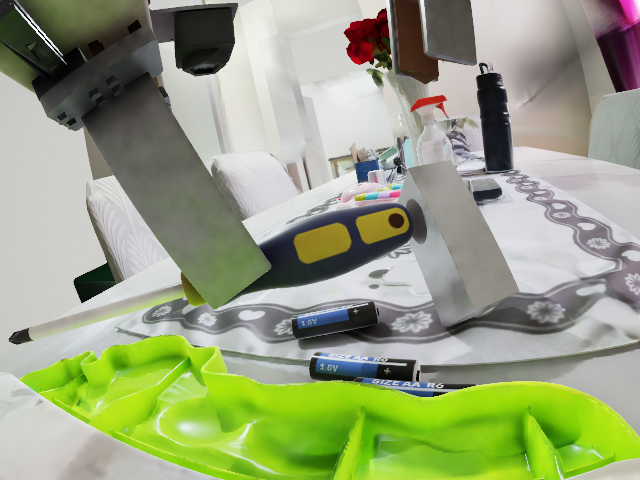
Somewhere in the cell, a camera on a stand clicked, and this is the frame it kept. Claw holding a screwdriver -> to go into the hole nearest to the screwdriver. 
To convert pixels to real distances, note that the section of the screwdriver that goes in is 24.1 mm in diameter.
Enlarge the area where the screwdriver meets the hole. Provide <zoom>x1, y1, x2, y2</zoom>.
<zoom>240, 80, 520, 360</zoom>
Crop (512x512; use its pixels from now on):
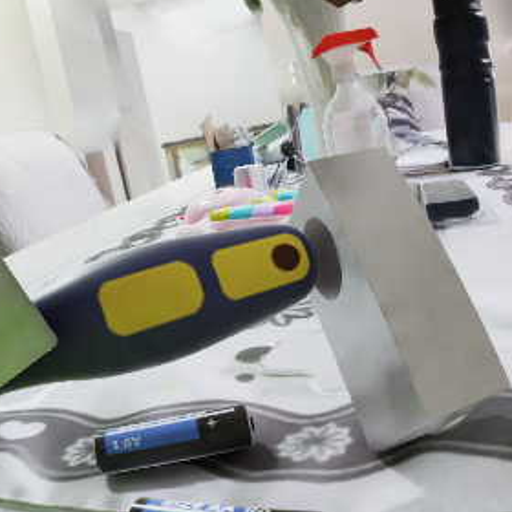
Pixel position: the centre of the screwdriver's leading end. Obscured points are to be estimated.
[298, 259]
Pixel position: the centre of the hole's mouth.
[321, 259]
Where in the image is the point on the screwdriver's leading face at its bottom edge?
[308, 294]
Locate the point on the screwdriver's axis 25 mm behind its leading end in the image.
[221, 283]
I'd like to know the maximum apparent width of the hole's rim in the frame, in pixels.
85
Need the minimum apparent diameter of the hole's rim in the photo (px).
34
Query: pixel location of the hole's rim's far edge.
[306, 262]
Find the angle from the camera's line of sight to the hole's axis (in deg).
66.6
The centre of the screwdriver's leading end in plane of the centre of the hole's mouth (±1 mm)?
no
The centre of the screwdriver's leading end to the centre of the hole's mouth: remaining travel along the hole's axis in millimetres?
9.0 mm
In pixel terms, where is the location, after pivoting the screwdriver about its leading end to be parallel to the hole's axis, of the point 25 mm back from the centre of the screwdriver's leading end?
[213, 281]
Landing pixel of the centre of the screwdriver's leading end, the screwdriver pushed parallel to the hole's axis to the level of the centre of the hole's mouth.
[326, 252]
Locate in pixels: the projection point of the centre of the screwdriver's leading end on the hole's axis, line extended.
[293, 266]
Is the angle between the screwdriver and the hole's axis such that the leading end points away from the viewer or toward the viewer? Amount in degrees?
13.3° away
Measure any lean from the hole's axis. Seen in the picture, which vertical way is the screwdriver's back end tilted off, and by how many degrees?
Down, 2.4°
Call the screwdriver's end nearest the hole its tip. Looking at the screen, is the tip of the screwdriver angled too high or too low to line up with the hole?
Too high
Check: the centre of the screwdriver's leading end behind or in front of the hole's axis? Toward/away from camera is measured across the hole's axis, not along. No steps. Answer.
in front
